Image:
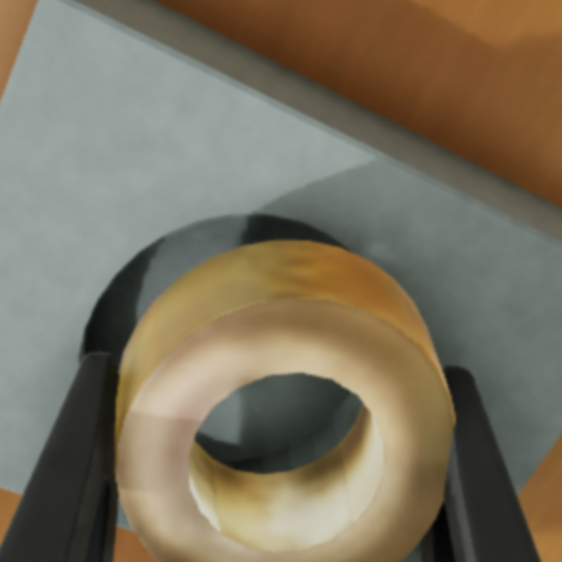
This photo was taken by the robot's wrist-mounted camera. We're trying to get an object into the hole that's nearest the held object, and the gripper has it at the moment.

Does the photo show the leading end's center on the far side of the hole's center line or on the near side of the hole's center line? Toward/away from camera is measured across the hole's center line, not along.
near side
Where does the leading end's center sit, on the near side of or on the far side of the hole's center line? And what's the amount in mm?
2.3 mm to the near side
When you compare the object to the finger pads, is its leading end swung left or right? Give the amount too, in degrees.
0°
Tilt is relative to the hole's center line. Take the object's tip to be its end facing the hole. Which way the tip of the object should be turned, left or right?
It should be turned to the left.
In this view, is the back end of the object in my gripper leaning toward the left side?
Yes
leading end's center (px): (273, 395)
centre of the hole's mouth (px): (234, 367)
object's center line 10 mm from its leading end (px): (273, 434)
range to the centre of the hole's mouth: 15.2 cm
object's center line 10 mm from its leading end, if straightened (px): (279, 434)
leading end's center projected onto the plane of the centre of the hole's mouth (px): (266, 349)
